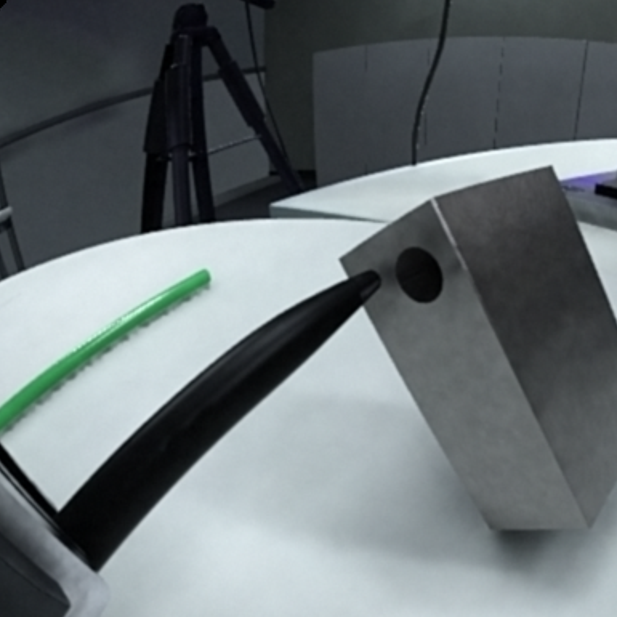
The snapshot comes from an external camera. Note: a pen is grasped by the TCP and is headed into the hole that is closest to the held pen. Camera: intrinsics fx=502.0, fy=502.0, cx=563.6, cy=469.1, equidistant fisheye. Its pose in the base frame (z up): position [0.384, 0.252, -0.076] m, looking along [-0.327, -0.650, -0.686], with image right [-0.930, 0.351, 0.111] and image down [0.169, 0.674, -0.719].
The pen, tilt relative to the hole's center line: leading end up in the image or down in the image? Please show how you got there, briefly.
Leading end at [374, 278]
50 mm back along its center line: [124, 490]
If it were straight, that would be at [103, 458]
The difference has a component of 38.0 px down in the image
At about 8.37 px/mm, that's 38.0 / 8.37 = 4.5 mm
Its tail end leans asin(4.5 / 50) = 5° that way, so its leading end points up in the image
Final answer: up
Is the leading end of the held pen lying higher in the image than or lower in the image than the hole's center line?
higher
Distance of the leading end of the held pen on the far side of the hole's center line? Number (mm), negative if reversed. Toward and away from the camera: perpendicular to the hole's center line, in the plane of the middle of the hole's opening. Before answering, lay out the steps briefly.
Leading end at [374, 278], hole at [418, 275]
Gap along the axis ≈ 1.5 mm
Pushed straight in, it lands at [380, 275]
Its miss has a component of 34.1 px farther from the camera
Scale that way ≈ 4.36 px/mm
Offset = 34.1 / 4.36 = 7.8 mm
Final answer: 7.8
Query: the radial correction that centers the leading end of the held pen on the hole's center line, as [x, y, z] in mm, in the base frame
[-5.9, 5.8, 1.5]
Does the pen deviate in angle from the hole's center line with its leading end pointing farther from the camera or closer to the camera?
closer
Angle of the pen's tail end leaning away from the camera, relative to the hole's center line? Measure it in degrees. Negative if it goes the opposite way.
3
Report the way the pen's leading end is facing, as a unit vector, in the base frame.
[-0.70, -0.70, 0.11]
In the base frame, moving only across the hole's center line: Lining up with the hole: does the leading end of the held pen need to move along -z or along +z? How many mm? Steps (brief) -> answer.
Move down in the image ≈ 2.9 mm, along [-0.37, 0.36, -0.86]
Move farther from the camera ≈ -7.8 mm, along [0.61, -0.60, -0.51]
z: 2.9 × -0.86 + -7.8 × -0.51 = 1.5 mm
Final answer: +z, 1.5 mm
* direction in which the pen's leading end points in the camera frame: [0.42, -0.67, 0.61]
